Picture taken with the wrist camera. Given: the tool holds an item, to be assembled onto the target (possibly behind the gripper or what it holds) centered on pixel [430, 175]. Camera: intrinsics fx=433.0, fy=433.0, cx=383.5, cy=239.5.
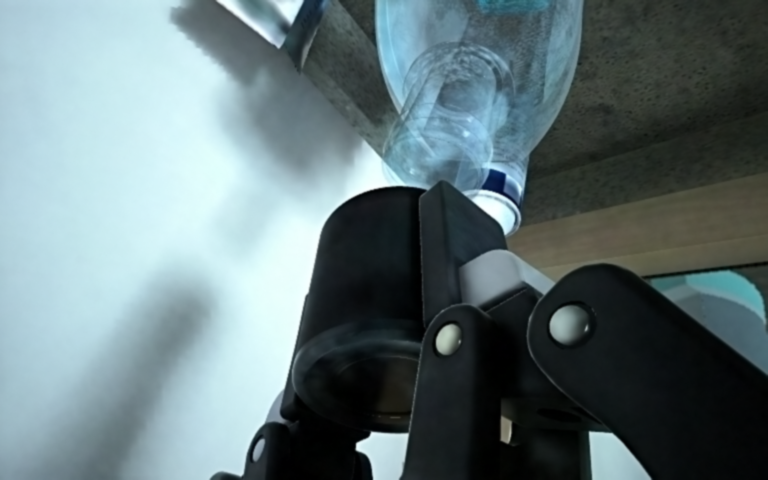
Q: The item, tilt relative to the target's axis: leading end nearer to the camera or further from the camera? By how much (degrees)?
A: 15° further
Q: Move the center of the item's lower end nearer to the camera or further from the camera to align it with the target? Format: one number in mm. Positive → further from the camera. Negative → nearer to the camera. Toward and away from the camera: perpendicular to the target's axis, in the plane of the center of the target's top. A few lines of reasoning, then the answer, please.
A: Leading end at (397, 248), target at (430, 175)
Gap along the axis ≈ 35.4 mm
Pushed straight on, it lands at (428, 159)
Its miss has a component of 14.9 px nearer to the camera
Scale that way ≈ 2.18 px/mm
Offset = 14.9 / 2.18 = 6.8 mm
Answer: 6.8
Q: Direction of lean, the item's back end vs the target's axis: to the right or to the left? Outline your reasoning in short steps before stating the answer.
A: Leading end at (397, 248)
30 mm back along its center line: (392, 341)
If it were straight, that would be at (362, 349)
The difference has a component of 25.4 px to the right
At about 4.38 px/mm, that's 25.4 / 4.38 = 5.8 mm
Its back end leans asin(5.8 / 30) = 11° that way, so its leading end points to the left
Answer: right
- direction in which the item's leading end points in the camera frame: [0.06, -0.67, 0.74]
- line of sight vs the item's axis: 44°
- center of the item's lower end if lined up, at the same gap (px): (401, 263)
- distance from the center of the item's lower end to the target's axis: 7.3 mm
